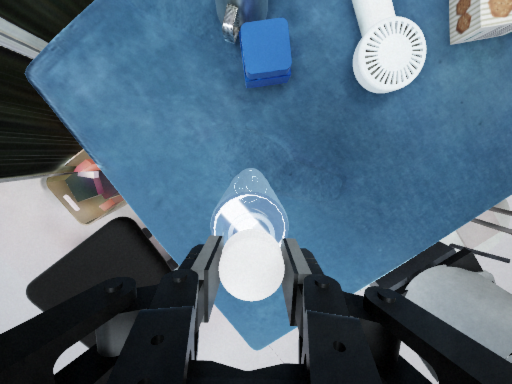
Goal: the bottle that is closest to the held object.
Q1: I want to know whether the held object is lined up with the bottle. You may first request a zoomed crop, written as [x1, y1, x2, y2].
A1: [210, 180, 330, 300]
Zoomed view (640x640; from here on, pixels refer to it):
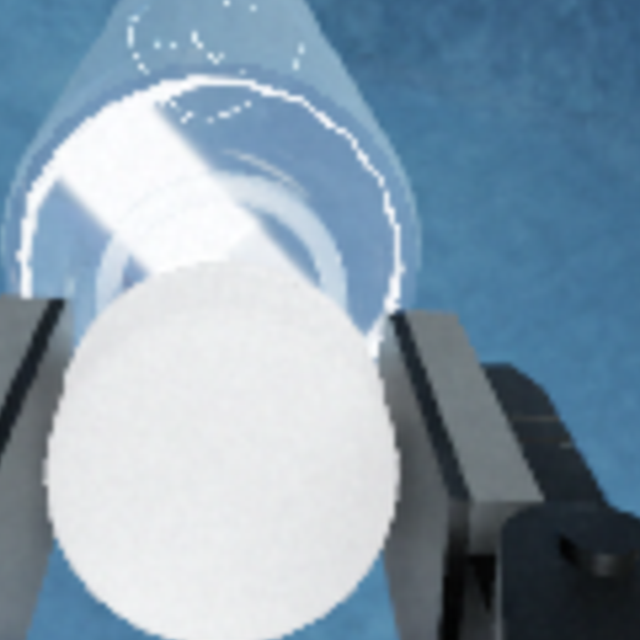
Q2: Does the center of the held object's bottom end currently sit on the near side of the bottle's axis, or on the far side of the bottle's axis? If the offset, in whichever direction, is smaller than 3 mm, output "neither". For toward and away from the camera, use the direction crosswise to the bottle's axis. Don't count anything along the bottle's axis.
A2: neither
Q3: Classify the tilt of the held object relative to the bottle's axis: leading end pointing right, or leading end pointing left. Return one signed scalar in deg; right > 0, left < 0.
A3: 0
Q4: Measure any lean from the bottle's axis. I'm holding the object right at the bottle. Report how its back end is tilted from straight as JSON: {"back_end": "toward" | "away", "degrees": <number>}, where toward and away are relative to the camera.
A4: {"back_end": "toward", "degrees": 5}
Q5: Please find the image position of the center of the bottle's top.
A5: [221, 301]
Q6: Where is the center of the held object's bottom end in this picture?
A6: [222, 417]
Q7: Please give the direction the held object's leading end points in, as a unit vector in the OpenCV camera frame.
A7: [-0.02, -0.10, 1.00]
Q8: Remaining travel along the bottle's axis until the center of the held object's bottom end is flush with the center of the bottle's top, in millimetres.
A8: 30.6 mm
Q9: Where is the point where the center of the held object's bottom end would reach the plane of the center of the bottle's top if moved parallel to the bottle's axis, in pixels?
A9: [223, 301]
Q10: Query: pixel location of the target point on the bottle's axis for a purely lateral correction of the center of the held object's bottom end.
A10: [219, 417]
